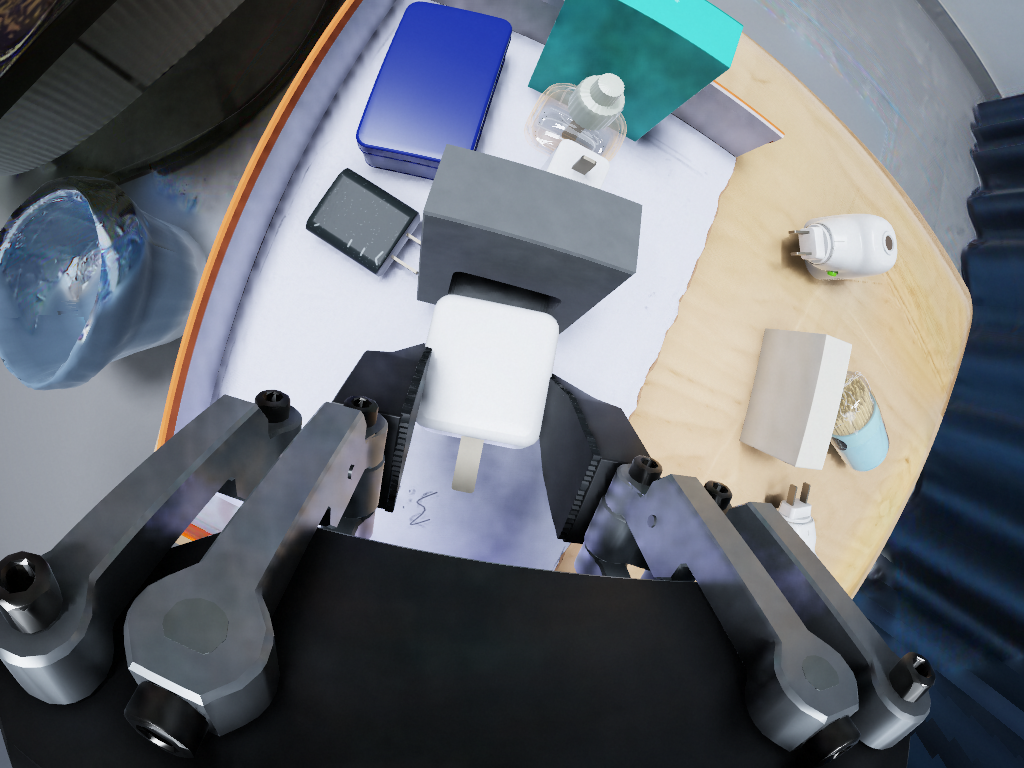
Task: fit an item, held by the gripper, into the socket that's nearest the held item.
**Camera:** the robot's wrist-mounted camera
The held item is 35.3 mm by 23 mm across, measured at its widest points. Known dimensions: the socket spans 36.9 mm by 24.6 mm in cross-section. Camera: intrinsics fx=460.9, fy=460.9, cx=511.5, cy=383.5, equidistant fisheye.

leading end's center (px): (498, 312)
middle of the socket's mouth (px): (502, 297)
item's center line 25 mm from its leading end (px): (481, 394)
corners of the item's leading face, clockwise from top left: (444, 289), (557, 312), (545, 333), (448, 313)
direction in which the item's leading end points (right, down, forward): [0.19, -0.97, 0.18]
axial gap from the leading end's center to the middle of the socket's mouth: 0.013 m
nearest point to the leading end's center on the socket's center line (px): (494, 331)
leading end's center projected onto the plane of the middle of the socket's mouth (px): (507, 275)
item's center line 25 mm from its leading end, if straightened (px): (480, 394)
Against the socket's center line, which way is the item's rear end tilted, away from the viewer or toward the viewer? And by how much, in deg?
away, 1°
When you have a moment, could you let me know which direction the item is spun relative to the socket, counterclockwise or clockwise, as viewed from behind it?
Counterclockwise
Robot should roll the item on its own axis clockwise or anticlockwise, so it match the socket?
clockwise
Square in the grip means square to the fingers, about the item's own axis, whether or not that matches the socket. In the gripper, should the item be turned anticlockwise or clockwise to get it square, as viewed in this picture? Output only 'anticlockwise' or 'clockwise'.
clockwise
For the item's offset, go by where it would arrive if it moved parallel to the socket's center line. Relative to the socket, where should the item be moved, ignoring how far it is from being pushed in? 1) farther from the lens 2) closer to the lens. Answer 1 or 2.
1
